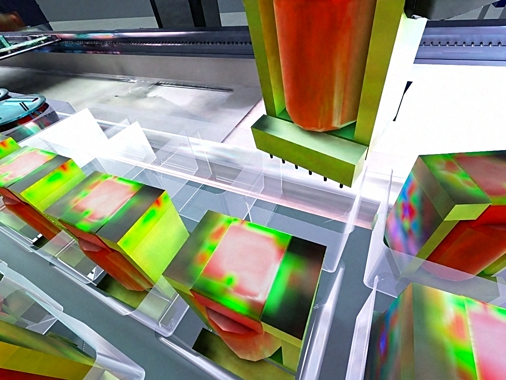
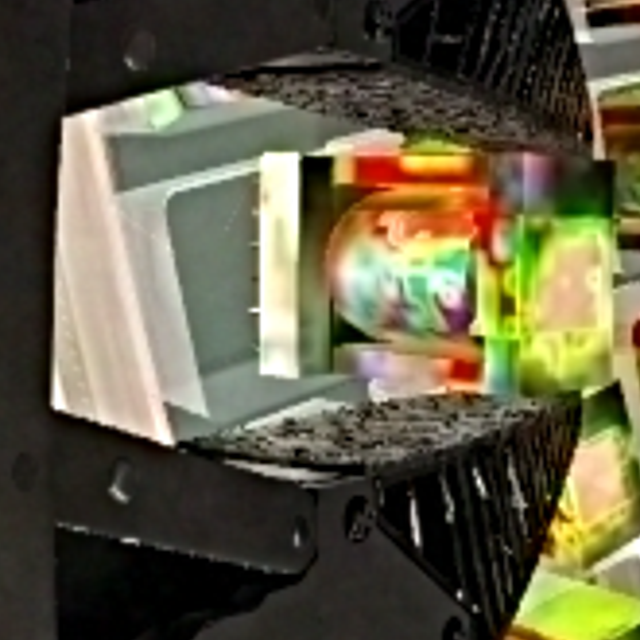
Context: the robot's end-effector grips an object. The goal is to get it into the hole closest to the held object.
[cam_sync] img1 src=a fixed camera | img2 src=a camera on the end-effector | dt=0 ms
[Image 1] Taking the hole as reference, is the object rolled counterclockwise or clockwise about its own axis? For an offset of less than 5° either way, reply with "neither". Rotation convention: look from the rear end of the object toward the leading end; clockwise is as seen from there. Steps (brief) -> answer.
Across its leading end, its midline runs from (295,130) to (366,153)
Matched to the hole, that would run from (291,135) to (369,146)
So it's rolled about 14° clockwise
Final answer: clockwise
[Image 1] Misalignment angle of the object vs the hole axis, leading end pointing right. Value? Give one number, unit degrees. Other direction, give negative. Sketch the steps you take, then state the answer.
Leading end at (327,140)
30 mm back along its center line: (332,46)
If it were straight, that would be at (342,37)
The difference has a component of 9.4 px left
At about 4.38 px/mm, that's 9.4 / 4.38 = 2.1 mm
Its rear end leans asin(2.1 / 30) = 4° that way, so its leading end points right
Final answer: +4
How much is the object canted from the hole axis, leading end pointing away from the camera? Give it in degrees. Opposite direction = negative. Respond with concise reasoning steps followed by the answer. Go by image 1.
If it were straight, the object would be seen about 56° from end-on
It's seen about 47° from end-on
Its rear end leans 56 - 47 = 9° towards the camera, so its leading end points away from the camera
Final answer: +9
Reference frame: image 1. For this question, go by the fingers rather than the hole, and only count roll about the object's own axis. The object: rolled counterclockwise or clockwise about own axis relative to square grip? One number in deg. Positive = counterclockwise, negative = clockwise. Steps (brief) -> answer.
Across its leading end, its midline runs from (295,130) to (366,153)
Square in the fingers, that would run from (295,129) to (365,154)
So it's rolled about 2° counterclockwise
Final answer: +2
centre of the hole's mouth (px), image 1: (308,179)
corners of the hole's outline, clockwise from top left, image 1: (280,142), (370,159), (352,236), (240,201)
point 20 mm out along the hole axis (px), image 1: (312,136)
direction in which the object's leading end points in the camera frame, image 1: [0.22, 0.58, 0.79]
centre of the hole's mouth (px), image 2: (286,282)
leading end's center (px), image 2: (325,260)
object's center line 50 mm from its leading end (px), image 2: (557,273)
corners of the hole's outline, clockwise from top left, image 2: (160,192), (361,141), (401,362), (212,433)
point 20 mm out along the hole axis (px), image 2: (343,289)
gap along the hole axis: 18.3 mm
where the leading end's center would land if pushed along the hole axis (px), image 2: (274,255)
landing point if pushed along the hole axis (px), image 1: (321,180)
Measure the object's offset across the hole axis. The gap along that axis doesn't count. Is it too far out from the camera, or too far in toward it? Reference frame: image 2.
Too far in toward the camera, 2.9 mm.
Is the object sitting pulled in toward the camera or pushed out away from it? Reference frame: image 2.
Pulled in toward the camera, 2.9 mm.
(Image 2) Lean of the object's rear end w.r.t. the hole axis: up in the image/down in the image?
up
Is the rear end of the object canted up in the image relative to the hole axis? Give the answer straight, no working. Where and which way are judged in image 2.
yes
